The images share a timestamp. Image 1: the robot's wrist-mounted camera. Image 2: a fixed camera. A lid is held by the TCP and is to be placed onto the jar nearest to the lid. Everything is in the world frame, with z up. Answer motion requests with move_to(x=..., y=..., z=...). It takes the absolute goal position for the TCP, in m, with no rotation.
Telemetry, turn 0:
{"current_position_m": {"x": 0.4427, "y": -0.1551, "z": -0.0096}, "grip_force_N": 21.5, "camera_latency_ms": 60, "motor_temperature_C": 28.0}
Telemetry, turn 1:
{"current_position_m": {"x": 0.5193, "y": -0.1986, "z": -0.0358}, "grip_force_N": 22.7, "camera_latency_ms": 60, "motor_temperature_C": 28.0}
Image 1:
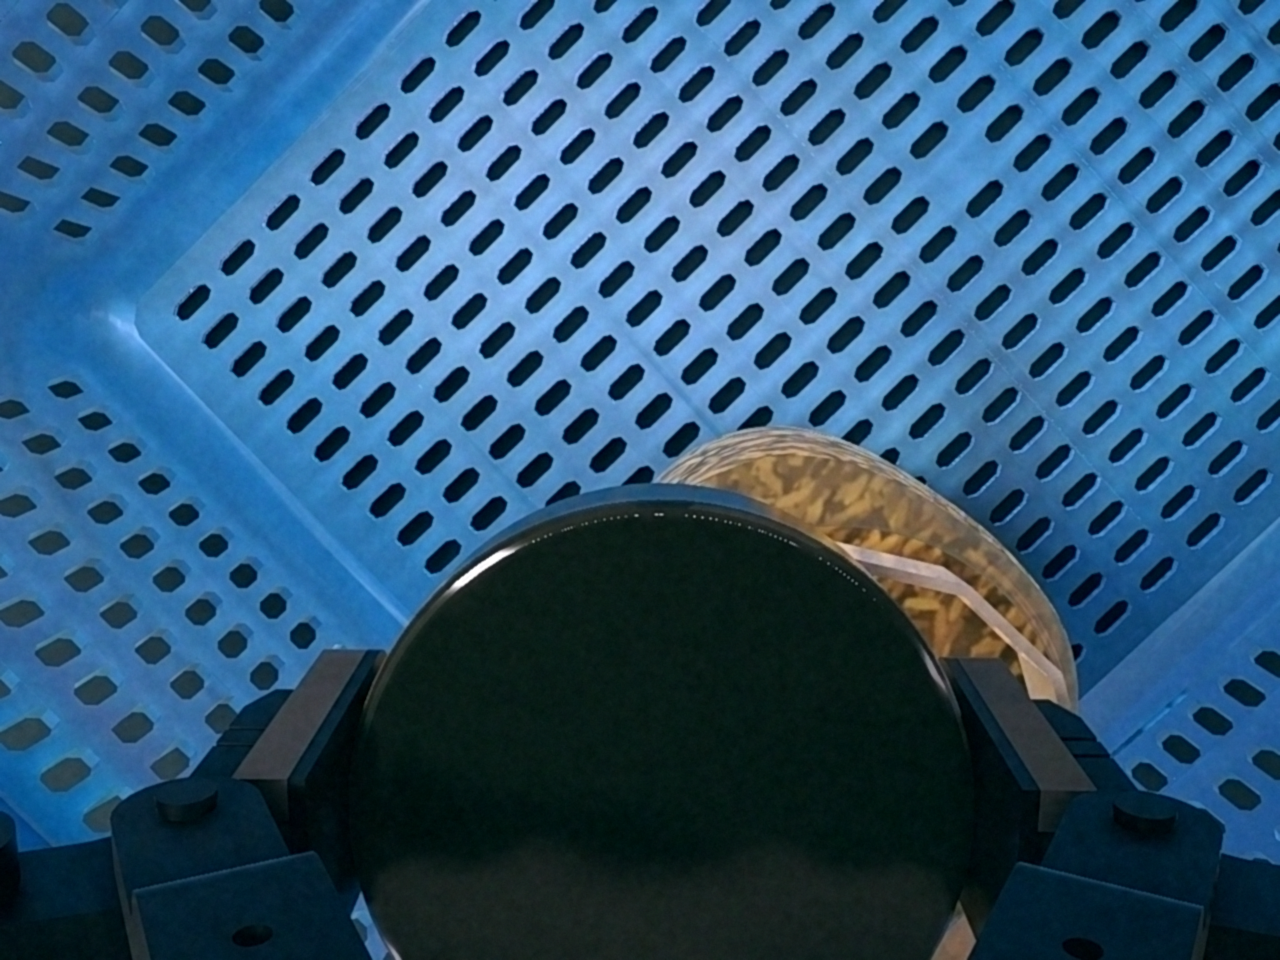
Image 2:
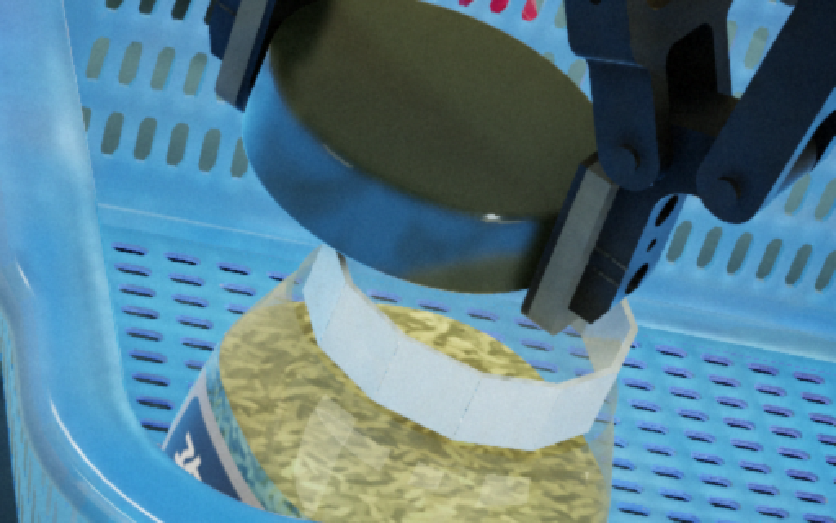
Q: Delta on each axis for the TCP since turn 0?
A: {"x": 0.0766, "y": -0.0435, "z": -0.0262}
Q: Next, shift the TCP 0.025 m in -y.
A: move_to(x=0.5193, y=-0.2236, z=-0.0358)
